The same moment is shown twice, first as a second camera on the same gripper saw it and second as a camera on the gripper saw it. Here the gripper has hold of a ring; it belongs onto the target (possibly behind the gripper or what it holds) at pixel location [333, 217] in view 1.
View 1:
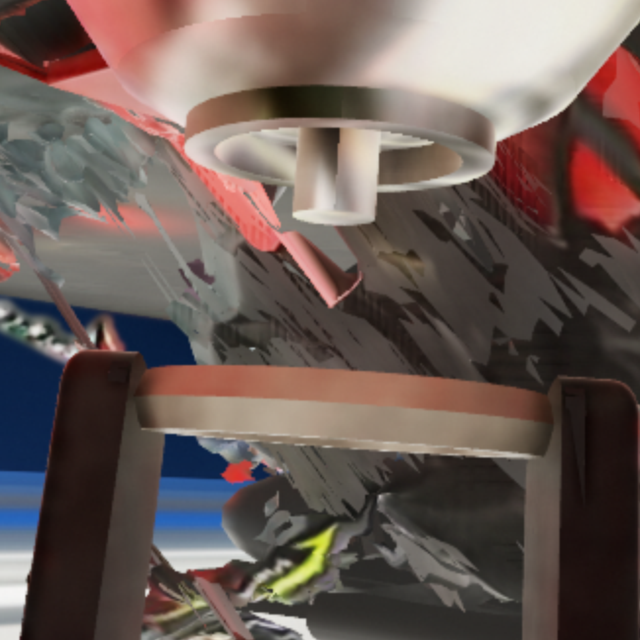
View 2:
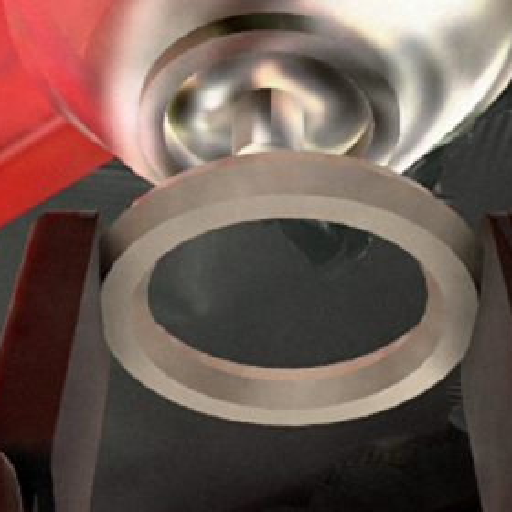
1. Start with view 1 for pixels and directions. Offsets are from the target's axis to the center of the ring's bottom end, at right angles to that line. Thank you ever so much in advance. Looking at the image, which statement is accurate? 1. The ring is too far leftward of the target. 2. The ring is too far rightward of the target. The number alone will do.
2
